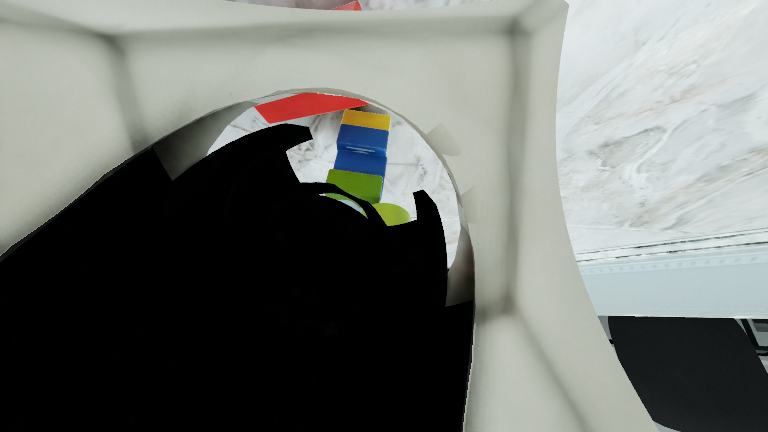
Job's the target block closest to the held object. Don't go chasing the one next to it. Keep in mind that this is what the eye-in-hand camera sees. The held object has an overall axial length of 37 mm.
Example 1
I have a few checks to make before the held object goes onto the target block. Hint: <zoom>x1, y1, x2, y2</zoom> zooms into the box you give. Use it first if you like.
<zoom>240, 100, 470, 330</zoom>
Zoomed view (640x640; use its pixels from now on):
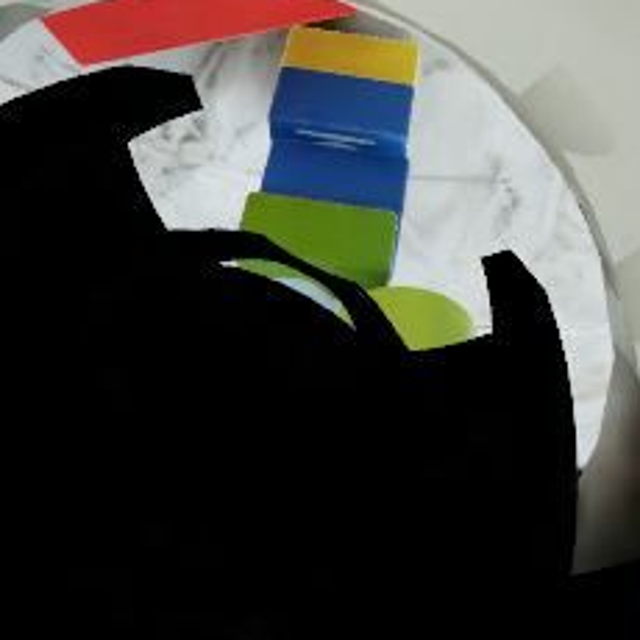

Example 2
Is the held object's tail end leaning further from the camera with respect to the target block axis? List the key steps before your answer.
Leading end at (403, 334)
10 mm back along its center line: (402, 376)
If it were straight, that would be at (397, 382)
The difference has a component of 5.1 px nearer to the camera
At about 2.05 px/mm, that's 5.1 / 2.05 = 2.5 mm
Its tail end leans asin(2.5 / 10) = 14° that way, so its leading end points further from the camera
So: no

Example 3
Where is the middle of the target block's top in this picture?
(313, 299)

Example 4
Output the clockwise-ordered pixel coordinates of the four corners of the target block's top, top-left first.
(230, 250), (389, 272), (381, 339), (250, 322)

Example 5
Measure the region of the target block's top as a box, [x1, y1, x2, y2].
[230, 250, 389, 339]

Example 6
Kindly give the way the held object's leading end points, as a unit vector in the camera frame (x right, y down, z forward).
[0.03, -0.76, 0.65]

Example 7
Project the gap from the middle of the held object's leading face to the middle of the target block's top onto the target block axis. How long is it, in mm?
5.4 mm

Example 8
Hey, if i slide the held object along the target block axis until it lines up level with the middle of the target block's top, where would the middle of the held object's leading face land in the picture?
(406, 309)
